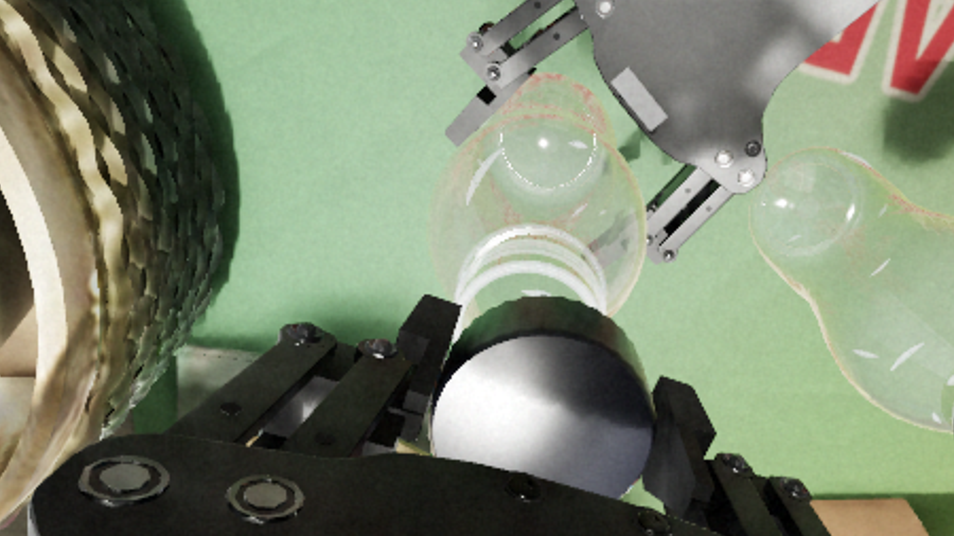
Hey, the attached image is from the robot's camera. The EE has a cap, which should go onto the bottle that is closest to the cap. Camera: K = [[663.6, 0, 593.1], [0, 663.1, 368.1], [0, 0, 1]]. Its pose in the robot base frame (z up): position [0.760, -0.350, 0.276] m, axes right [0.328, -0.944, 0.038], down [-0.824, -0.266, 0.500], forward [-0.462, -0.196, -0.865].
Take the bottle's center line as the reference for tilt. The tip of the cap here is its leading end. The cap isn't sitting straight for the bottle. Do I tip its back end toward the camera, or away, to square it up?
Away
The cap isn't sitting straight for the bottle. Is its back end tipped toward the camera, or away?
Toward
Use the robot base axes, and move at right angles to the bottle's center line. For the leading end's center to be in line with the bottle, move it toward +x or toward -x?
+x
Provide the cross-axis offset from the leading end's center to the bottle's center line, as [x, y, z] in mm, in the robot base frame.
[2.6, 4.9, 0.0]
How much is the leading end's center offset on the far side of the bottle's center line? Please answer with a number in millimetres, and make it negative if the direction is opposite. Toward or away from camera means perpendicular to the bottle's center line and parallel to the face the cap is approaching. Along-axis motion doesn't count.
4
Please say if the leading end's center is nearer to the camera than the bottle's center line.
no
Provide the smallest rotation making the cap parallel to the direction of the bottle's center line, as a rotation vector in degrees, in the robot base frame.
[1, -5, 0]
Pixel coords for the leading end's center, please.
(544, 391)
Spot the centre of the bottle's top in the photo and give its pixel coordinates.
(528, 335)
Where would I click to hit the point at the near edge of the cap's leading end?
(552, 294)
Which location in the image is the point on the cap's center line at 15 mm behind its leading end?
(543, 429)
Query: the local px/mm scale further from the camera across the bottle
4.1
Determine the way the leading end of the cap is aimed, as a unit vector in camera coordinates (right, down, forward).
[-0.06, -0.42, 0.91]
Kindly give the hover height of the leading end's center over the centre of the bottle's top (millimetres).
17 mm
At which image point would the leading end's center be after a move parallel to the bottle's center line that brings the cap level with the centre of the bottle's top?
(546, 351)
